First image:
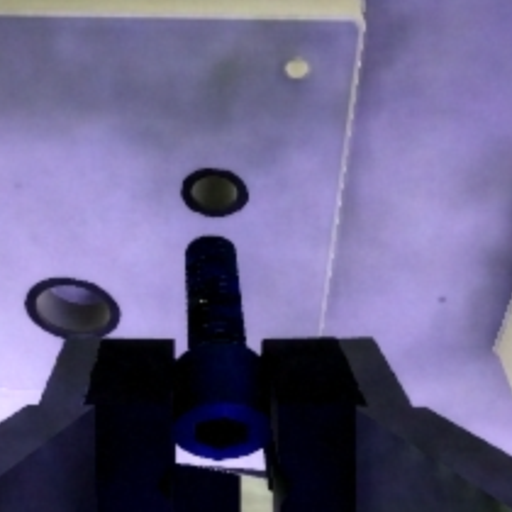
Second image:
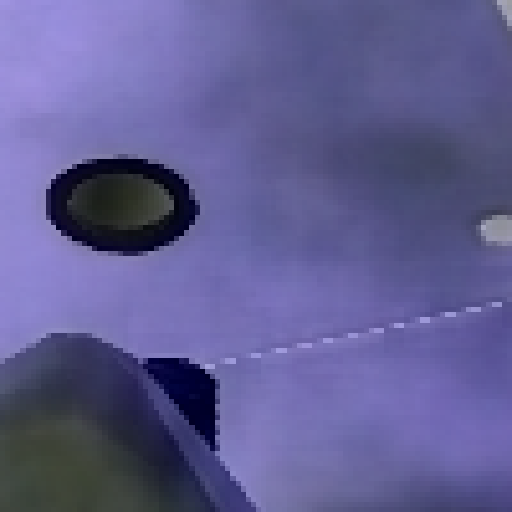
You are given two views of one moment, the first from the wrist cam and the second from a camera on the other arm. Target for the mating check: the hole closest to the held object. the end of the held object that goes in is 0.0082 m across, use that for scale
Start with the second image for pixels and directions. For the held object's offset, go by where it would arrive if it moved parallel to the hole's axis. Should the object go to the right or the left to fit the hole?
It should go to the left.
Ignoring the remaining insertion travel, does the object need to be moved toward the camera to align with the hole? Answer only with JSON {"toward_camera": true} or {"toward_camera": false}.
{"toward_camera": false}
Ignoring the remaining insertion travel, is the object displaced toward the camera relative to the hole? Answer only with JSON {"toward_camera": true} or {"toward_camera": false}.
{"toward_camera": true}
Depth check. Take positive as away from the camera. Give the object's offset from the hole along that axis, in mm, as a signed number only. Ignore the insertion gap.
-2.3
